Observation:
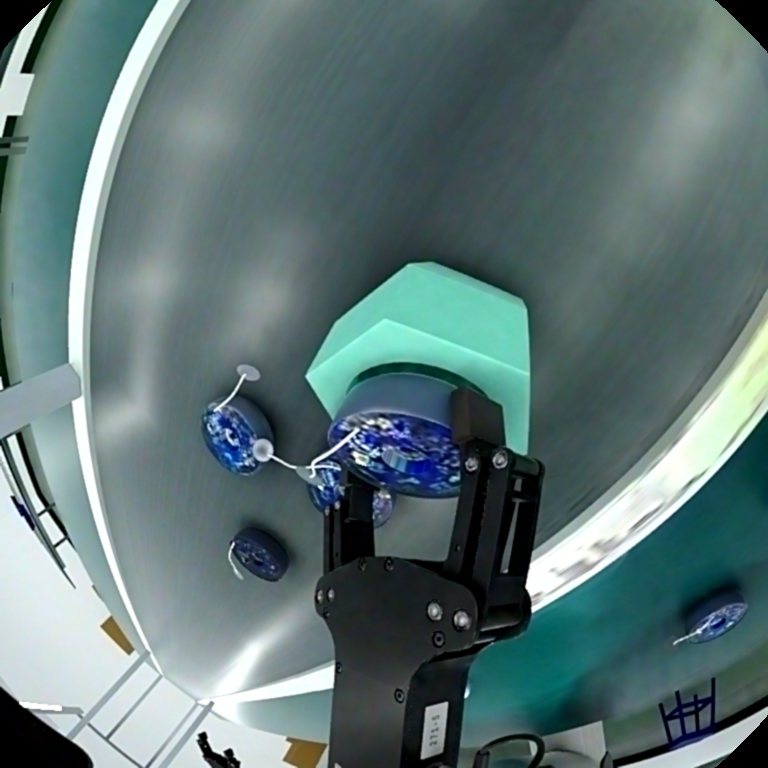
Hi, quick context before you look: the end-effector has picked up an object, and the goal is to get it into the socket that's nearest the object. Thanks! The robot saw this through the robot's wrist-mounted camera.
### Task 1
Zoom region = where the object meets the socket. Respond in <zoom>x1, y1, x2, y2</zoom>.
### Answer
<zoom>270, 270, 530, 530</zoom>
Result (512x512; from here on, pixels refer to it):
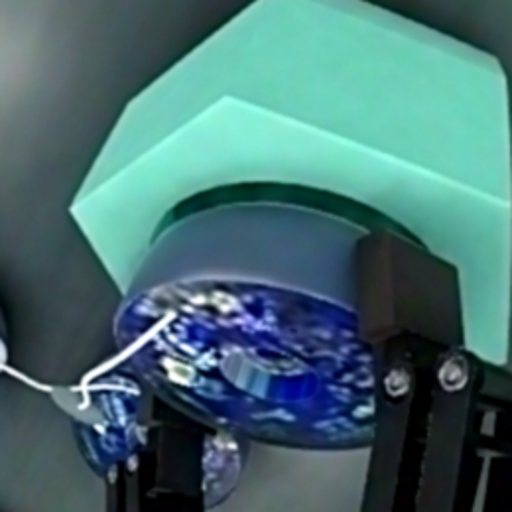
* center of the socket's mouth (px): [295, 292]
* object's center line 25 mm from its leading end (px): [263, 401]
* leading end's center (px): [290, 299]
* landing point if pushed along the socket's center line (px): [292, 291]
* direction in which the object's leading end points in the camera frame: [0.27, -0.73, 0.63]
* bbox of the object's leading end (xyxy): [155, 197, 432, 374]
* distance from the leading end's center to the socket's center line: 0.7 mm
